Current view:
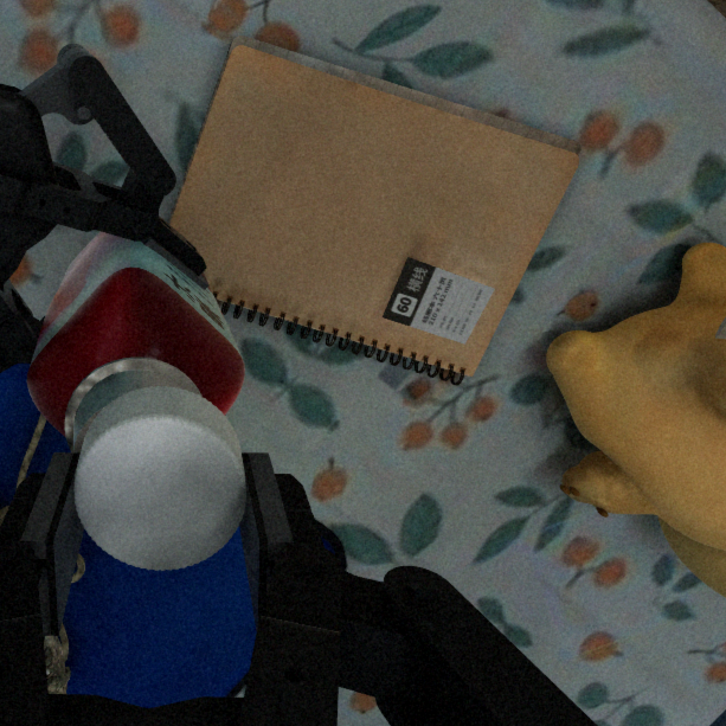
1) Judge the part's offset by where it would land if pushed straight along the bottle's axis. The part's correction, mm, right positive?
-6 mm

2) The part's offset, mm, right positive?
6 mm

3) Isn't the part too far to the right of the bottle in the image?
Yes

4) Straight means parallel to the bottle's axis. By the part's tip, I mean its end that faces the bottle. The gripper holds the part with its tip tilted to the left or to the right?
The tip is tilted to the right.

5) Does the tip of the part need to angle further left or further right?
Further left

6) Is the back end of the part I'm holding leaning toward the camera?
Yes.

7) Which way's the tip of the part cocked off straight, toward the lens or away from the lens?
Away

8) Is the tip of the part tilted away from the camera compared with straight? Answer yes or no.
yes
